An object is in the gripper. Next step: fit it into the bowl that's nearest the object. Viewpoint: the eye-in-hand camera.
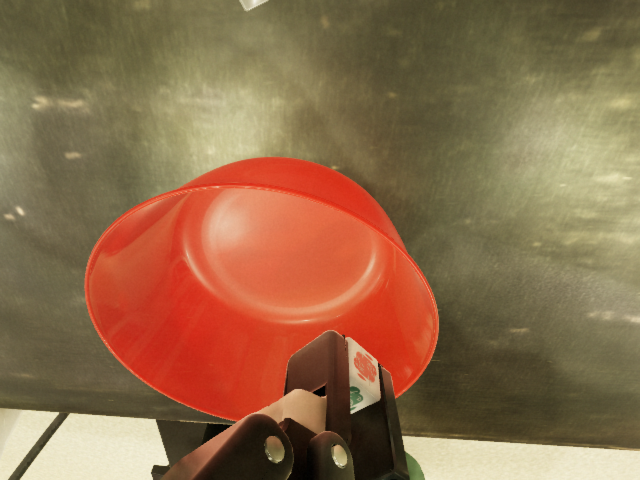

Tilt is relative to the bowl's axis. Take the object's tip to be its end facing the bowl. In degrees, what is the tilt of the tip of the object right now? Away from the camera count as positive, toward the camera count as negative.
+3°

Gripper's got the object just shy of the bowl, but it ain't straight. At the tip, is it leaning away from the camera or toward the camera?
Away

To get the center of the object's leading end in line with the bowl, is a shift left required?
yes

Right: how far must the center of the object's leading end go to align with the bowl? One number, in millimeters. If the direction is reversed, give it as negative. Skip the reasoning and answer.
-30.1

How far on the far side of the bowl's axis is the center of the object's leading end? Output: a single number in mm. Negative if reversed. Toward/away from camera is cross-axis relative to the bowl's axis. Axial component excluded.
1.3

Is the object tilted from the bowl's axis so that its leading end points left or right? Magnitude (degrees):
left, 2°

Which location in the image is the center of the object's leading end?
[345, 357]

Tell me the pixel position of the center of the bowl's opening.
[259, 334]

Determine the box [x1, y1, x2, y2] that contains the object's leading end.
[312, 334, 379, 378]

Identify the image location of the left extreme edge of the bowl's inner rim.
[90, 310]

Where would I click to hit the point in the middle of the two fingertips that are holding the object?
[340, 365]

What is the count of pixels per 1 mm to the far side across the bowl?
1.9

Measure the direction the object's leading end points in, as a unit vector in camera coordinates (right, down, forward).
[0.04, -0.57, 0.82]

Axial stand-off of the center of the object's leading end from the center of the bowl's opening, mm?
3.4 mm

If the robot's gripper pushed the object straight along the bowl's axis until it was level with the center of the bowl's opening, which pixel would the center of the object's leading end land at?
[346, 349]

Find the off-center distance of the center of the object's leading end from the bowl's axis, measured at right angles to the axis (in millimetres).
30.1 mm
